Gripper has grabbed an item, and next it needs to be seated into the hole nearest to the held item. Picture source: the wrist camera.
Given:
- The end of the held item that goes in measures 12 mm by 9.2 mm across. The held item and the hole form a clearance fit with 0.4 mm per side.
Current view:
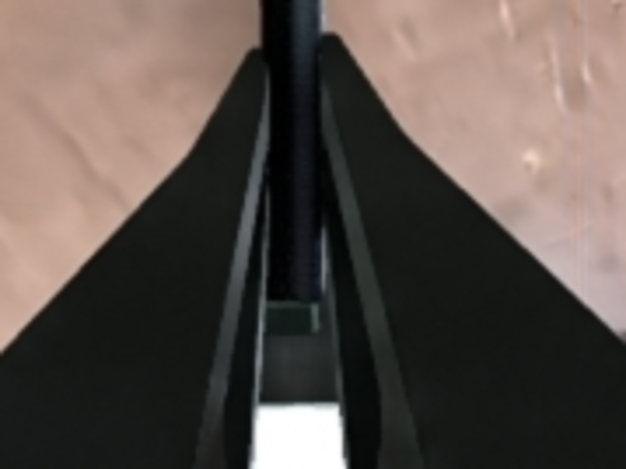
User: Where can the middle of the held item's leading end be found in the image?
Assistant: [295, 282]
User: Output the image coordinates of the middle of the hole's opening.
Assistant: [285, 294]
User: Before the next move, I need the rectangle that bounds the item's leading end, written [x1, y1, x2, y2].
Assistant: [261, 263, 326, 304]
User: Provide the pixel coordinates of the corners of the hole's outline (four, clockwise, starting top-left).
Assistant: [255, 257], [314, 256], [319, 335], [254, 336]
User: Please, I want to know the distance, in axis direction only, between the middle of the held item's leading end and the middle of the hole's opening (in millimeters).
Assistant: 3.9 mm
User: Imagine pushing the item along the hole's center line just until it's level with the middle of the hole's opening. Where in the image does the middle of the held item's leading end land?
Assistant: [295, 294]
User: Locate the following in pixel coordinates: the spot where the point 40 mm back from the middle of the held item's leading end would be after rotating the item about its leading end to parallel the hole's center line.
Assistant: [297, 119]
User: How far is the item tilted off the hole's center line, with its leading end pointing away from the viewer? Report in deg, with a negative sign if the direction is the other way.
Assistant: -35
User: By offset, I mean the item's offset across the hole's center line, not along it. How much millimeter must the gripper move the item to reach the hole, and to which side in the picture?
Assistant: 1.5 mm to the left
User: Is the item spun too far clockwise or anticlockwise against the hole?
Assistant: clockwise
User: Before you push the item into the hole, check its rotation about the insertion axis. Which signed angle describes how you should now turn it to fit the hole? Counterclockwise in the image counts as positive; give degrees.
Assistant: +9°
